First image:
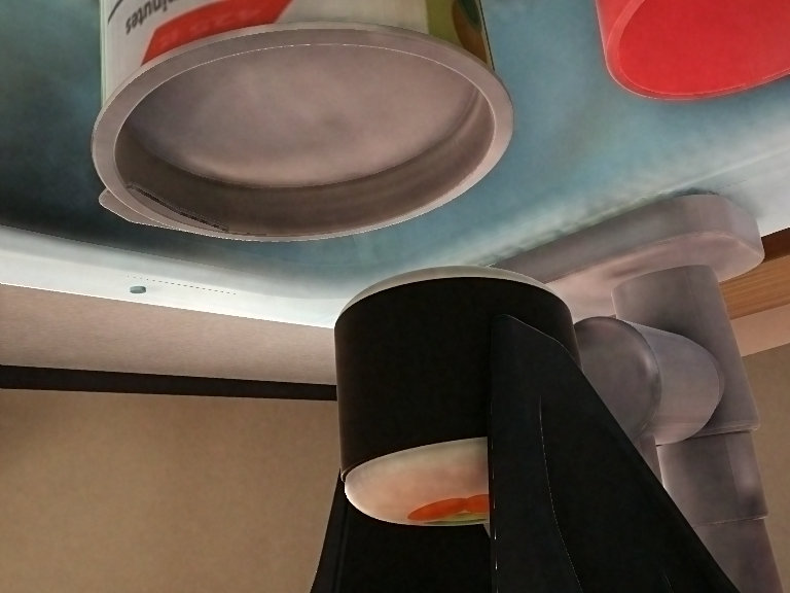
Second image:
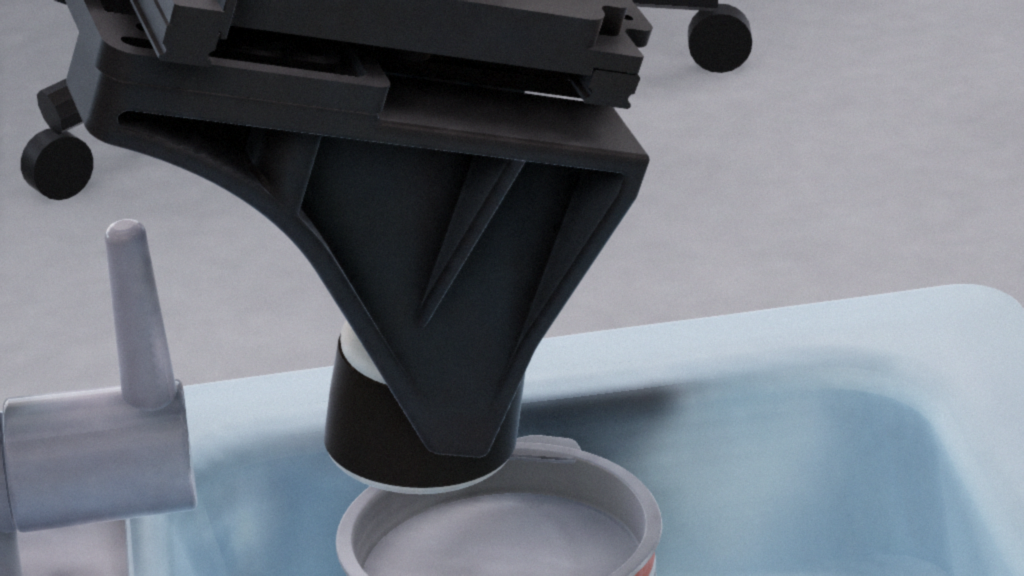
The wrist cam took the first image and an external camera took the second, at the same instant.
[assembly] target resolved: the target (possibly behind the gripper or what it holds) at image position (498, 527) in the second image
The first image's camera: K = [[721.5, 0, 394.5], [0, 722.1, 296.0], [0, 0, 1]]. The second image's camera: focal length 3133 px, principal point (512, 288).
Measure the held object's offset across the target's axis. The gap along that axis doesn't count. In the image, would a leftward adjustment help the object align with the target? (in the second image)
No

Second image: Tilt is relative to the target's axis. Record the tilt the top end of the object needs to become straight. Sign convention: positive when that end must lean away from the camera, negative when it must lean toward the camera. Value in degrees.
4.3°

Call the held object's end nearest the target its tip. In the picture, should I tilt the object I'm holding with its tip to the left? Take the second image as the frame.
No

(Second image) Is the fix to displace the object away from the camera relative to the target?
Yes

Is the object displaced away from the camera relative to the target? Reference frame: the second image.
No

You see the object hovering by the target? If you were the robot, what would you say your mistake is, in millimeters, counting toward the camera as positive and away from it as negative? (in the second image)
+13.0 mm
